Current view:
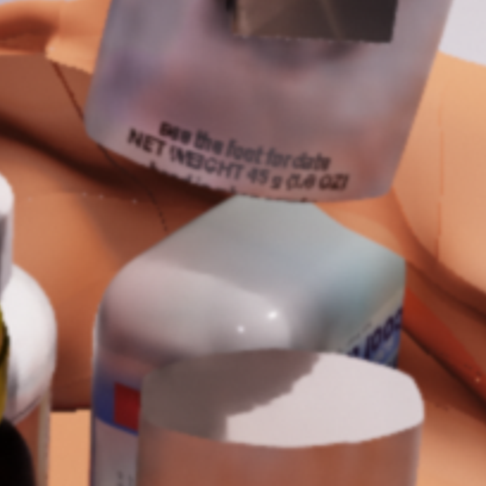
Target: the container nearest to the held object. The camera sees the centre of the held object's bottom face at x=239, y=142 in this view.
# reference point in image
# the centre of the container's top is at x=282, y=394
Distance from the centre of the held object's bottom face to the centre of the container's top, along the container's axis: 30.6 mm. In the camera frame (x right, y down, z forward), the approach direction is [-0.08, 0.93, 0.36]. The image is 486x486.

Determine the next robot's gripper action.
Tilt the held object's rear end 11° left and 5° to the far side, pivoting on its leading end. Move the held object 9.1 mm right and 18.6 mm to the near side. Then slide it straight on.
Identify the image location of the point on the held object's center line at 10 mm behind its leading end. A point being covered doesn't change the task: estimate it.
x=255, y=84
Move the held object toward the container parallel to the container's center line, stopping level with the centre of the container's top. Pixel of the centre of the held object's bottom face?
x=226, y=322
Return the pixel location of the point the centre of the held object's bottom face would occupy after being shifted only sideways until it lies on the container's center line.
x=298, y=203
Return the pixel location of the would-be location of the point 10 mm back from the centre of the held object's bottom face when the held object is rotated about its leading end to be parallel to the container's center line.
x=243, y=79
